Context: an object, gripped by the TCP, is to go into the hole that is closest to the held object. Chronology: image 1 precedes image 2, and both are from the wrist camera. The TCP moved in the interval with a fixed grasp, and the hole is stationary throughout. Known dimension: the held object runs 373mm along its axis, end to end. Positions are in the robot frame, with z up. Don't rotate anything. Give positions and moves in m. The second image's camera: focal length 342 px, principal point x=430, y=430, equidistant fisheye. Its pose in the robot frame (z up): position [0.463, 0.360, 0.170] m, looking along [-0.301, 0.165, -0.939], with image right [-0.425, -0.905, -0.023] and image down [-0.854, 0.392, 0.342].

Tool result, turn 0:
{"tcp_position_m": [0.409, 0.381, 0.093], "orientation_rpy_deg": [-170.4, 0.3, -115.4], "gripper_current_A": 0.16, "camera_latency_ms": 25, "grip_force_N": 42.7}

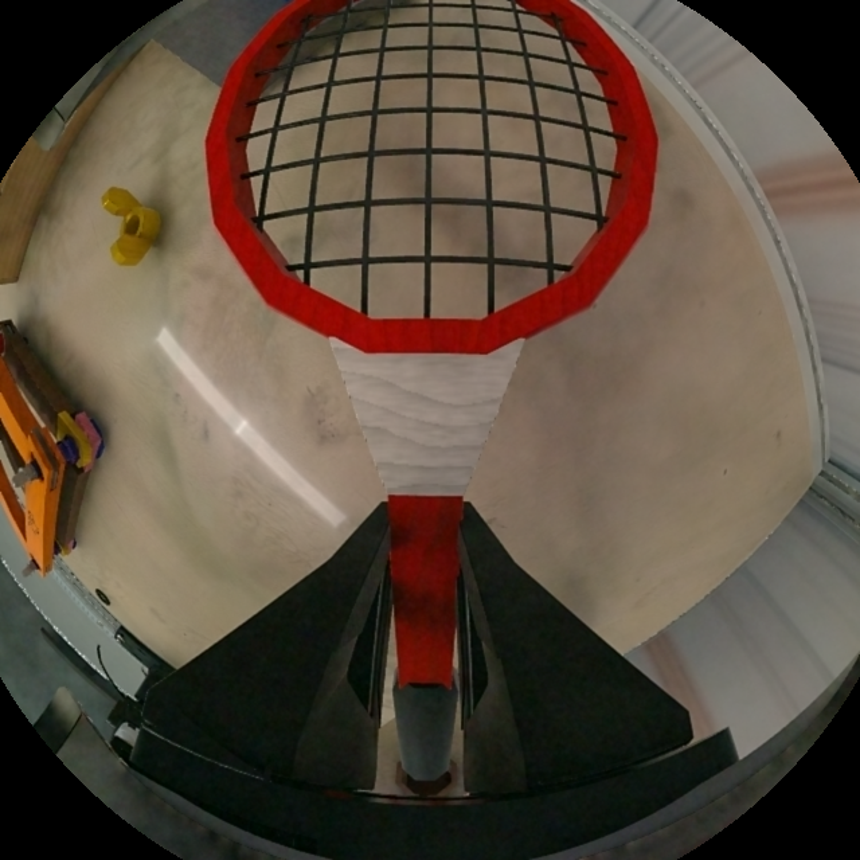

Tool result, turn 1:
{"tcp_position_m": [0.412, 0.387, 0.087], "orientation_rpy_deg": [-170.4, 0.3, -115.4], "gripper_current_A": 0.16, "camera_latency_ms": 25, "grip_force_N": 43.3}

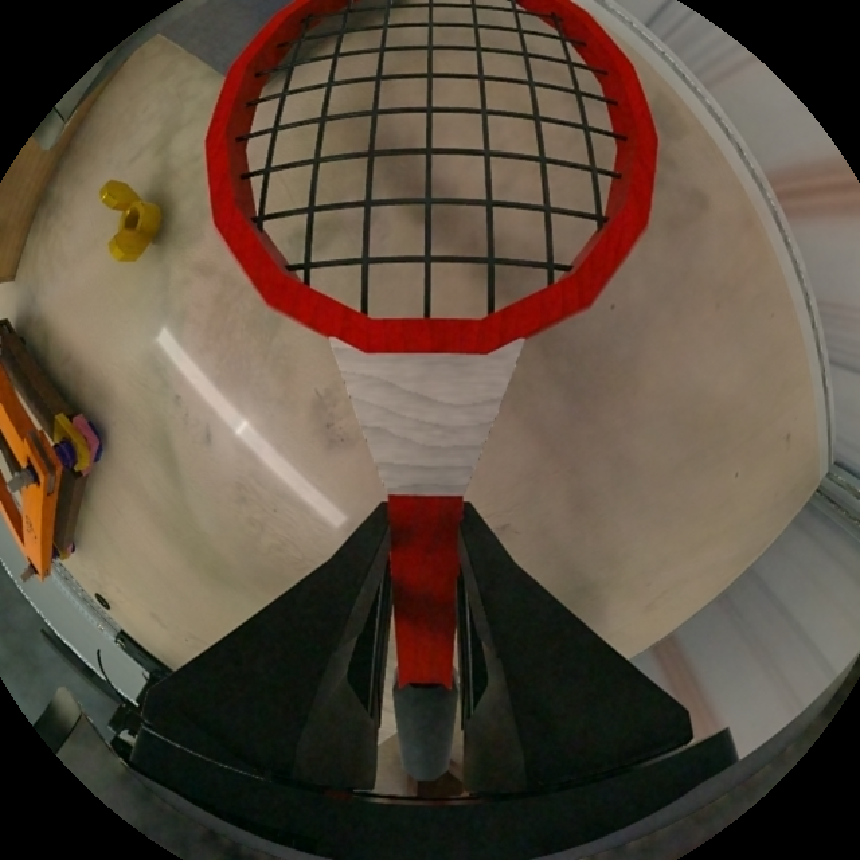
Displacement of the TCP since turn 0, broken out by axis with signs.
[0.003, 0.006, -0.006]
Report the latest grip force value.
43.3 N
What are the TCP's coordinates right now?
[0.412, 0.387, 0.087]
